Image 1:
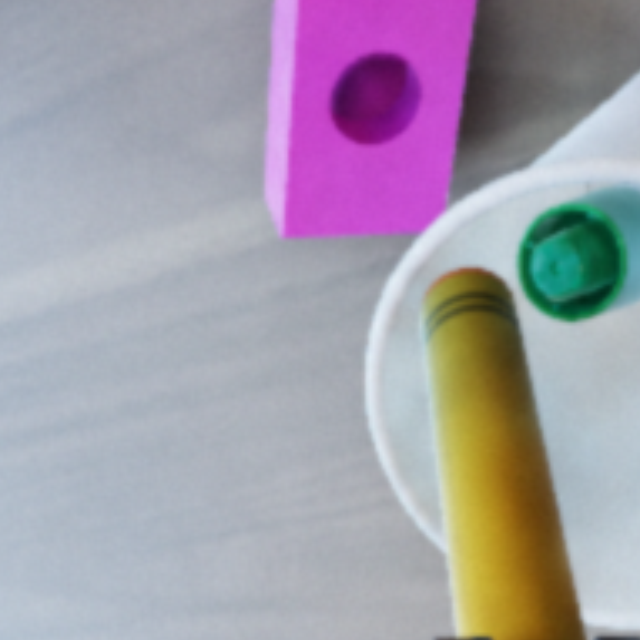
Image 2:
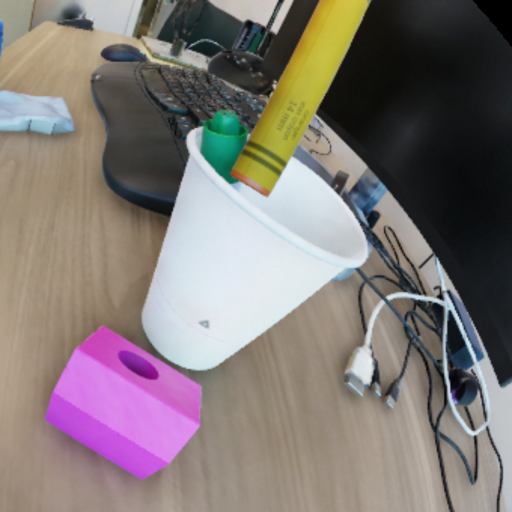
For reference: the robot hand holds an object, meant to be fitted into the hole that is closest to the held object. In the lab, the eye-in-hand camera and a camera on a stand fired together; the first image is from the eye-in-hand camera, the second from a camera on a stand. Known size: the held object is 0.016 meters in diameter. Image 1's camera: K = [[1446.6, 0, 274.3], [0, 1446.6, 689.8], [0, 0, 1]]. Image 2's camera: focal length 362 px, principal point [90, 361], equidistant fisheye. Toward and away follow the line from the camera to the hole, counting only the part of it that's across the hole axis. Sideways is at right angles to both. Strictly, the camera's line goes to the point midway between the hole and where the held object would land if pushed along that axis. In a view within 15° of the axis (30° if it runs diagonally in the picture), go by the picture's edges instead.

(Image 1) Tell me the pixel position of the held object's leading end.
[466, 308]
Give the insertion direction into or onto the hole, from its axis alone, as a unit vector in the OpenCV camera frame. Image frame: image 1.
[-0.18, -0.70, 0.69]
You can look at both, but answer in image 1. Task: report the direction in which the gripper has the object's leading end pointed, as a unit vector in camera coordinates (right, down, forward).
[0.01, -0.70, 0.71]
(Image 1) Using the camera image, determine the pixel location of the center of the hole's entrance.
[375, 99]
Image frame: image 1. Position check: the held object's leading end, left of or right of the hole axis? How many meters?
0.0030 m left
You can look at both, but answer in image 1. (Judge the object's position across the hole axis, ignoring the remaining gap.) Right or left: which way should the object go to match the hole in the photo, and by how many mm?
Right, 3.0 mm
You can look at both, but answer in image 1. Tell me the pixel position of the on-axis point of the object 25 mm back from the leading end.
[480, 391]
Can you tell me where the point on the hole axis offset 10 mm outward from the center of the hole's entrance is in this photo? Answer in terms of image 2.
[151, 344]
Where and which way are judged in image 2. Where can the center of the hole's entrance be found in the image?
[138, 364]
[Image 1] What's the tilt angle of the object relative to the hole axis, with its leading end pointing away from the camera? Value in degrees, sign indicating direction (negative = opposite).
+6
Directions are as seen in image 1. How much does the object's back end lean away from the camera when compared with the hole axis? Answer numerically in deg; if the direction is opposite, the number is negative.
-6
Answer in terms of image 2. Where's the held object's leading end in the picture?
[248, 186]
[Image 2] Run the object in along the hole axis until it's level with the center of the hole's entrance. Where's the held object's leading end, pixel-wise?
[139, 368]
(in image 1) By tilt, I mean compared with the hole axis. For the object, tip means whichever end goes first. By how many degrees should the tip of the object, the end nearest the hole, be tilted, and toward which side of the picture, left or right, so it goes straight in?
9° to the left
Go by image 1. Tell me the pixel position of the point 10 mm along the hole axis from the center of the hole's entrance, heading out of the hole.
[387, 120]
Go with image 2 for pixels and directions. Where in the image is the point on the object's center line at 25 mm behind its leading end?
[280, 128]
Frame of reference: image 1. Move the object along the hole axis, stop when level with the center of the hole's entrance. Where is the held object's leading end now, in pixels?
[360, 104]
